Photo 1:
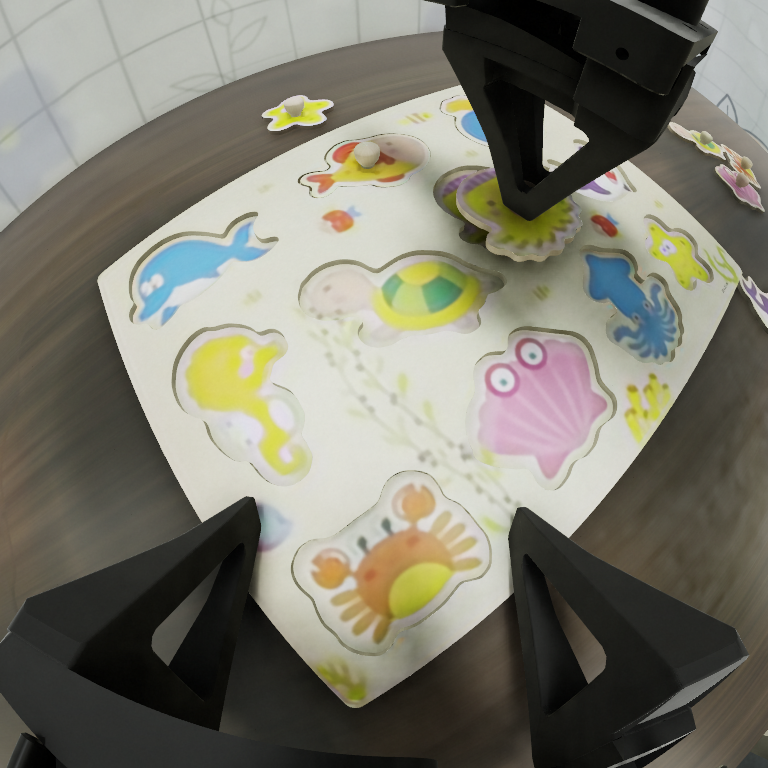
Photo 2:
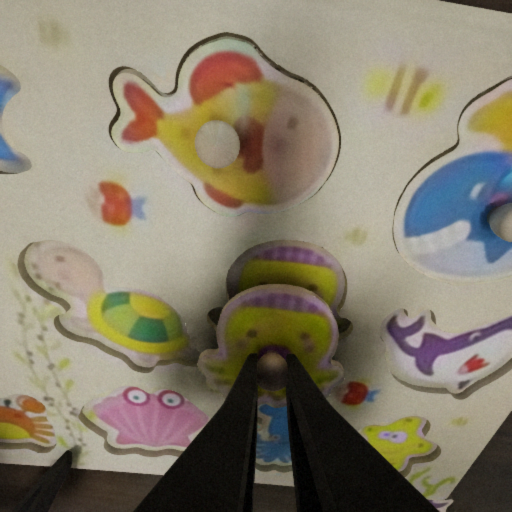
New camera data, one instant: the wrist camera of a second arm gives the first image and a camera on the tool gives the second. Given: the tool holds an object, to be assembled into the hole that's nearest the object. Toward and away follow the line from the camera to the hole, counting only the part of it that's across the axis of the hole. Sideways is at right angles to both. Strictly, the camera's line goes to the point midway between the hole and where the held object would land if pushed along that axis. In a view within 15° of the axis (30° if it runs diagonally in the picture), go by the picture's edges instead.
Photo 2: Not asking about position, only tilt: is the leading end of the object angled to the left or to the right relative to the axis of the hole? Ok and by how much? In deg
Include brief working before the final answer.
Leading end at (273, 351)
10 mm back along its center line: (274, 369)
If it were straight, that would be at (274, 371)
The difference has a component of 0.3 px to the left
At about 2.69 px/mm, that's 0.3 / 2.69 = 0.1 mm
Its rear end leans asin(0.1 / 10) = 1° that way, so its leading end points to the right
Answer: right, 1°

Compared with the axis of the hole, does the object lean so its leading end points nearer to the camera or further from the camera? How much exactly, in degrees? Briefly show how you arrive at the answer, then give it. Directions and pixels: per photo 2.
Leading end at (273, 351)
10 mm back along its center line: (274, 369)
If it were straight, that would be at (274, 371)
The difference has a component of 1.5 px nearer to the camera
At about 2.01 px/mm, that's 1.5 / 2.01 = 0.7 mm
Its rear end leans asin(0.7 / 10) = 4° that way, so its leading end points further from the camera
Answer: further, 4°

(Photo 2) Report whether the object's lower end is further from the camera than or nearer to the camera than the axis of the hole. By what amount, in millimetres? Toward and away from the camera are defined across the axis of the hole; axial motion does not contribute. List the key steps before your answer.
Photo 2: leading end at (273, 351), hole at (282, 311)
Photo 1: leading end at (520, 212), hole at (495, 204)
Let g be the gap along the axis, d the offset away from photo 2's camera, and s the offset to the right in photo 2
s ≈ -5.8 mm
In photo 2 it looks 15.5 mm out along the axis: 0.58 g + 0.81 d + 0.03 s = 15.5
In photo 1 it looks 0.1 mm out along the axis: 0.76 g - 0.17 d + 0.62 s = 0.1
Solving: g = 7.9 mm, d = 13.7 mm
Answer: further, 13.7 mm

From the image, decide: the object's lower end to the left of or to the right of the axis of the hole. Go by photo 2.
left

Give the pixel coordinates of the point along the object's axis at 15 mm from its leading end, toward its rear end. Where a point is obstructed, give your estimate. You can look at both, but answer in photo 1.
(527, 187)

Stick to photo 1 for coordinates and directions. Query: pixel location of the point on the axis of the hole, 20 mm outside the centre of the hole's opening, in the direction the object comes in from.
(505, 172)

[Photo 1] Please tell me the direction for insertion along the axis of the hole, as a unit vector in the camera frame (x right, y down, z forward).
[0.01, 0.34, 0.94]

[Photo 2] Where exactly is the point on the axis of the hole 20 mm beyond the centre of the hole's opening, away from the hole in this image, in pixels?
(288, 344)

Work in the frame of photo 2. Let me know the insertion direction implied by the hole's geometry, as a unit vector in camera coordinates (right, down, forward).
[0.00, -0.40, 0.91]

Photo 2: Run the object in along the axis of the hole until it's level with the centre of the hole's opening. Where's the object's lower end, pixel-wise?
(272, 338)

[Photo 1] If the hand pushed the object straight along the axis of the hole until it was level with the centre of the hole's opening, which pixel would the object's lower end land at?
(516, 224)
